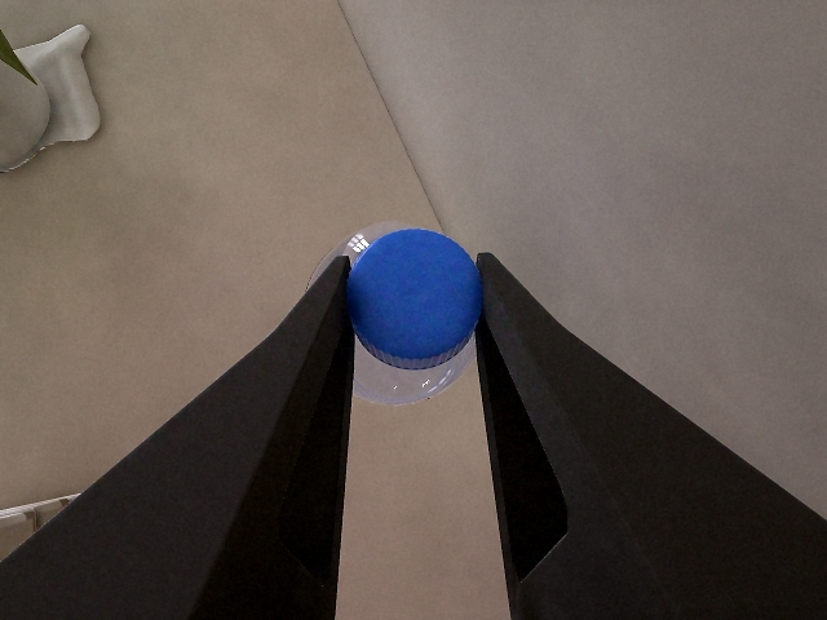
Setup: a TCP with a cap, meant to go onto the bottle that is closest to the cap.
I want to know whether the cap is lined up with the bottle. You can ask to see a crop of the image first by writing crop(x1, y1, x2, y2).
crop(240, 180, 560, 500)
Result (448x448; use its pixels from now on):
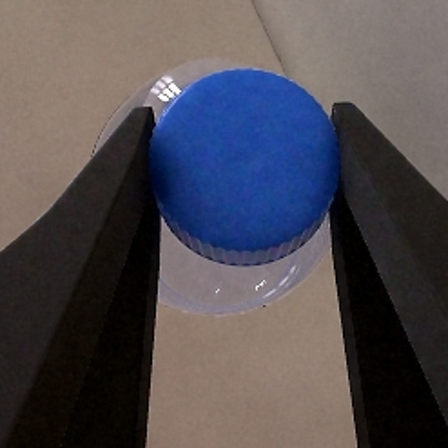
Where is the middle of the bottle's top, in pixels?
(211, 124)
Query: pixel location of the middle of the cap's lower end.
(243, 178)
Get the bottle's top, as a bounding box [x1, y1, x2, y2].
[139, 58, 283, 194]
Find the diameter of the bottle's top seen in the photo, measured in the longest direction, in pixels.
144 px
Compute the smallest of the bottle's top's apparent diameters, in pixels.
135 px
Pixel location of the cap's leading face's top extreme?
(243, 95)
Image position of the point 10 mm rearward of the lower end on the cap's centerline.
(244, 160)
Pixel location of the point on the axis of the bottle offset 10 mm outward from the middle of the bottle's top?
(209, 106)
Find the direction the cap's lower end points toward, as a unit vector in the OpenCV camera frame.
[-0.01, 0.27, 0.96]
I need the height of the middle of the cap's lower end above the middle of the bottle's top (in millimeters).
6.1 mm
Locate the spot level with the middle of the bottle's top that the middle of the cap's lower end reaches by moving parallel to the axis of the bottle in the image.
(243, 185)
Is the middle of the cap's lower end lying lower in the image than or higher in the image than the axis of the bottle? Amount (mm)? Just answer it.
lower, 11.1 mm
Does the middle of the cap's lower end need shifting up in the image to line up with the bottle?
yes
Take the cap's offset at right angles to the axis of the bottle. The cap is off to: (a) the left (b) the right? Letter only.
b
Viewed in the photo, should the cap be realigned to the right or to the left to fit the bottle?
Left
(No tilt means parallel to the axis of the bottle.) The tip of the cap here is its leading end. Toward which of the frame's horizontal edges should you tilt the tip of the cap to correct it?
Toward the top edge
